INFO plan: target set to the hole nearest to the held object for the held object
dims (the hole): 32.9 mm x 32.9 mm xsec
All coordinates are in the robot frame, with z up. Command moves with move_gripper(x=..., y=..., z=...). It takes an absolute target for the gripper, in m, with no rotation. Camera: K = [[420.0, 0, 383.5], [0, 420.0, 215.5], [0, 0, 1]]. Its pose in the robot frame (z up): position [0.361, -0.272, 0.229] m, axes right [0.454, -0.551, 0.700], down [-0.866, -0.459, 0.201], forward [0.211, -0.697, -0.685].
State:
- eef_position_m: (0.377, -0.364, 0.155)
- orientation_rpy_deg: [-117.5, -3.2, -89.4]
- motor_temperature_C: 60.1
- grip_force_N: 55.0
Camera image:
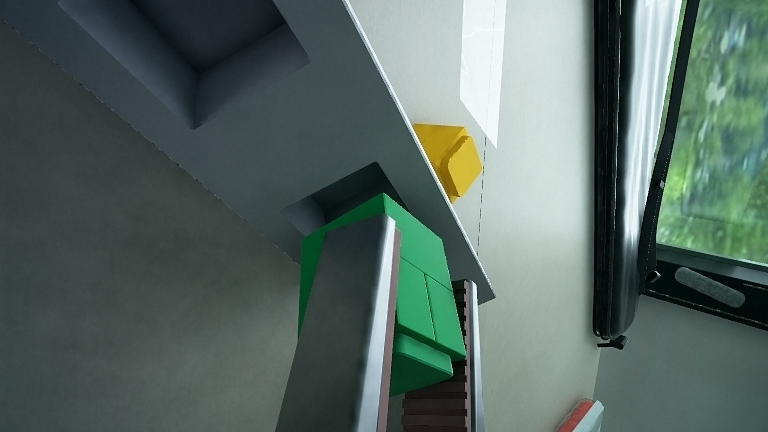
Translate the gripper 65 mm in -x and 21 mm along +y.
move_gripper(x=0.312, y=-0.343, z=0.155)
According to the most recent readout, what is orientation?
[-117.5, -3.2, -89.4]
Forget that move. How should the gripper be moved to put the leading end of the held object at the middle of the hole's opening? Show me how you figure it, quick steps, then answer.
Now at (0.377, -0.364, 0.155)
Move by (0.003, 0.006, -0.007)
x: 0.377 + 0.003 = 0.380
y: -0.364 + 0.006 = -0.358
z: 0.155 - 0.007 = 0.148
Answer: move_gripper(x=0.380, y=-0.358, z=0.148)
